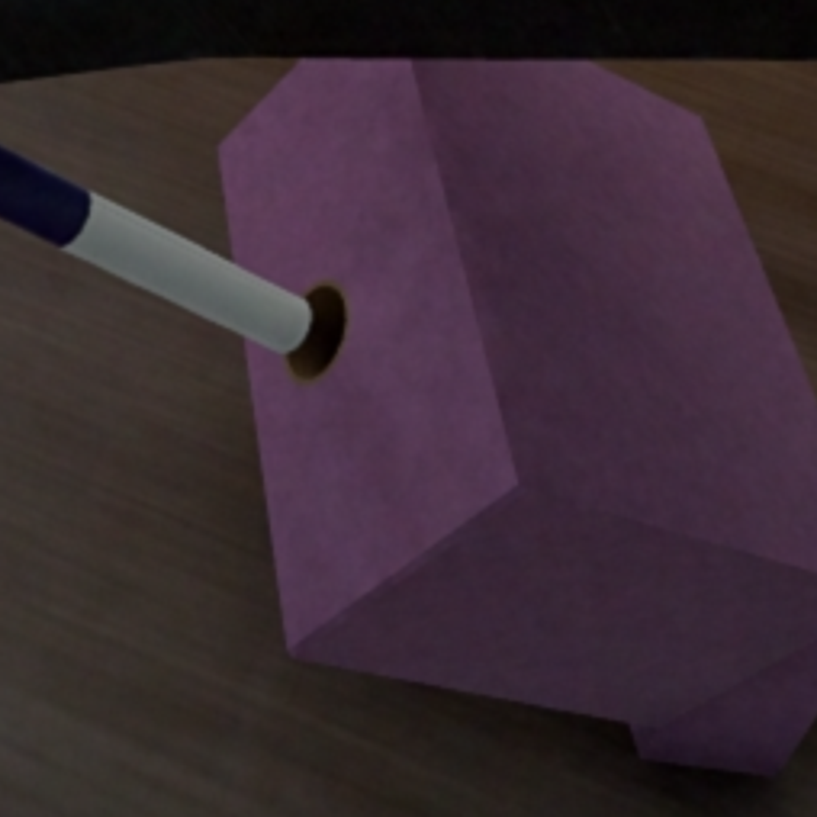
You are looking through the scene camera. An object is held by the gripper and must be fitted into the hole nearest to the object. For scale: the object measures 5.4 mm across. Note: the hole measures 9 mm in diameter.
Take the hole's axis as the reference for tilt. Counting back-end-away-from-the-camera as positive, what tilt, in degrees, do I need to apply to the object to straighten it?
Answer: 5 degrees
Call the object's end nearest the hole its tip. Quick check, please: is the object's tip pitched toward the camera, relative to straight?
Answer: No
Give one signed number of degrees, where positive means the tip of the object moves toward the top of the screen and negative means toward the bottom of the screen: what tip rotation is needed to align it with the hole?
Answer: 6
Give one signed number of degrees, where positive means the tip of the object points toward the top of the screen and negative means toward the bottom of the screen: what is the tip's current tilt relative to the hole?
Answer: -6
